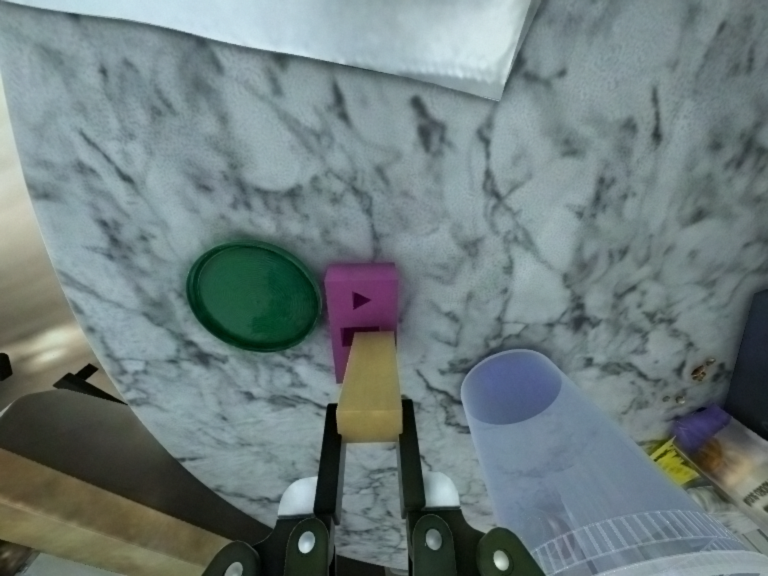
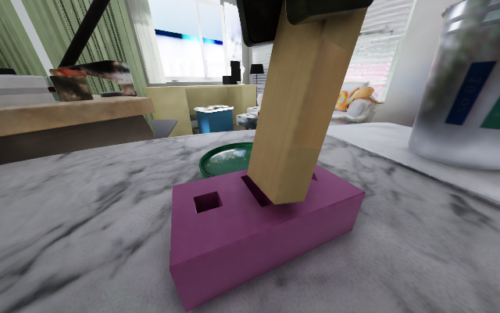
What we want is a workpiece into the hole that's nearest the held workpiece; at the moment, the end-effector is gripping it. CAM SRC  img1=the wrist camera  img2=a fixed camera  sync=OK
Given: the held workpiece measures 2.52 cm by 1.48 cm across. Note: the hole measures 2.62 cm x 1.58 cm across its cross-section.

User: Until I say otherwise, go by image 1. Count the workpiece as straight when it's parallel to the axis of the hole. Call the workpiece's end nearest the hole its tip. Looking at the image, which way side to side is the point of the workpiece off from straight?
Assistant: Right
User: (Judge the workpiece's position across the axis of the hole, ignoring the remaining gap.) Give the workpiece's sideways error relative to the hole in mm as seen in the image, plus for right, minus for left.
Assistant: +9 mm
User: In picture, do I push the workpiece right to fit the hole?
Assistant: No
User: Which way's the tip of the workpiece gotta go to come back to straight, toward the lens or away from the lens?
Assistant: Toward
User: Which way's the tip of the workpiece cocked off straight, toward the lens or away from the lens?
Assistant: Away
